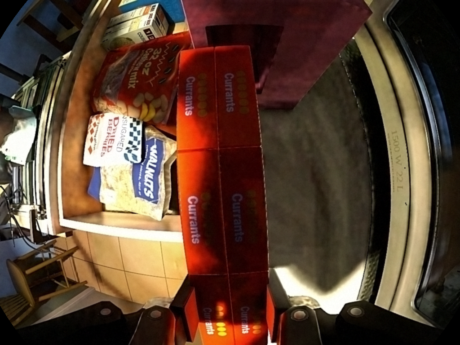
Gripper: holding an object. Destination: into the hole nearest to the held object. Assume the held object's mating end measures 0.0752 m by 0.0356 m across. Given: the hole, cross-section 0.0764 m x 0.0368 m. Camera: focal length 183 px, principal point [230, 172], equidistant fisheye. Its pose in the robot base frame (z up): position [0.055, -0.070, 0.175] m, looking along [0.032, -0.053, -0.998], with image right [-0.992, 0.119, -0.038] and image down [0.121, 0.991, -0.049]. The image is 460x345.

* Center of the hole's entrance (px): [241, 68]
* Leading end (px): [219, 82]
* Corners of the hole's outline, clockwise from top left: [205, 26], [284, 26], [261, 94], [216, 96]
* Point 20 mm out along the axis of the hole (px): [244, 95]
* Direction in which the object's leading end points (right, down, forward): [-0.06, -1.00, 0.06]
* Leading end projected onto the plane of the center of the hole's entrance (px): [218, 79]
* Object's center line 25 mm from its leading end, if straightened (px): [220, 115]
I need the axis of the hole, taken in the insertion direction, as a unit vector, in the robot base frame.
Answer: [-0.05, -1.00, 0.00]
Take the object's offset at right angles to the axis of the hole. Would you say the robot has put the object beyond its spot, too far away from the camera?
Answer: Yes
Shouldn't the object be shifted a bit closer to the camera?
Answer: Yes
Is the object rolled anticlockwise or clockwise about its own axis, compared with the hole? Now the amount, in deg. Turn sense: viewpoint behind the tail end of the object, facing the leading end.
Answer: 0°
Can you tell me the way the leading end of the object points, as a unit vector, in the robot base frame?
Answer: [-0.06, -1.00, -0.01]
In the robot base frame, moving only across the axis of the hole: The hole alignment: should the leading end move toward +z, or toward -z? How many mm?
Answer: 11.7 mm +z
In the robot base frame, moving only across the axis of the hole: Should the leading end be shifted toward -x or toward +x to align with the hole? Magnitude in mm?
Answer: 15.2 mm -x
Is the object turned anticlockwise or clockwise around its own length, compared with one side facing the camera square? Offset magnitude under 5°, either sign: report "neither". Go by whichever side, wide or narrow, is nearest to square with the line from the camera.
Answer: neither
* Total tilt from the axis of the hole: 0°
